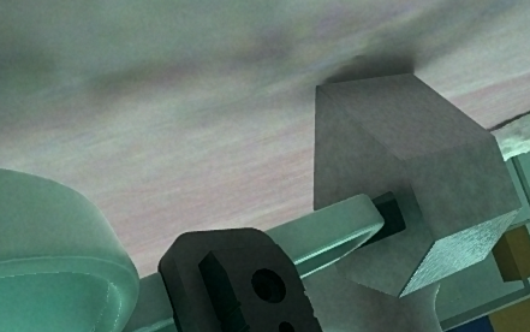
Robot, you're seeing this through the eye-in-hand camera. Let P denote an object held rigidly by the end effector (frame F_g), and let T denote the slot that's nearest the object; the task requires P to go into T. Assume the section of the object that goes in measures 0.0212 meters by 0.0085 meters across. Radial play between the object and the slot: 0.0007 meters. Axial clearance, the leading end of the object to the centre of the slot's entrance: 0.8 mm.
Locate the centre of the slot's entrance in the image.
(368, 223)

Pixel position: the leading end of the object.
(364, 221)

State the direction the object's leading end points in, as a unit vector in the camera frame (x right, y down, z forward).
[0.67, -0.31, 0.68]

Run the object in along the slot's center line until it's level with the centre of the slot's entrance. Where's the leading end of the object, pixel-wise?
(366, 220)

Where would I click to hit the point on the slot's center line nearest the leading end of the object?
(366, 224)

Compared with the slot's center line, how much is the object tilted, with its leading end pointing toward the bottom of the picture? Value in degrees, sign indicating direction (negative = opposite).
-4

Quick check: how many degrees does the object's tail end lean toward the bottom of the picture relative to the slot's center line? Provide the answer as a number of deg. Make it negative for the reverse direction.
4

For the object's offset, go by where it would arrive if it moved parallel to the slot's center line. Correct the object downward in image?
Yes

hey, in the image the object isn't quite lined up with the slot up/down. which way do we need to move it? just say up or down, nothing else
down

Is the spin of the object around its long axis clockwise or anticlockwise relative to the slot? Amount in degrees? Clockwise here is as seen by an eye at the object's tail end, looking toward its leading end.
13° anticlockwise

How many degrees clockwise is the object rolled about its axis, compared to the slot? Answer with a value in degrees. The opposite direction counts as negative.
-13

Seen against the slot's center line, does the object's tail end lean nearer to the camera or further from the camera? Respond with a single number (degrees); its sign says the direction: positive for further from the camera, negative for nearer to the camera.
-5

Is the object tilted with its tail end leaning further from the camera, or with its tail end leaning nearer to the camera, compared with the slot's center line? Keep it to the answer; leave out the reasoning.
Nearer
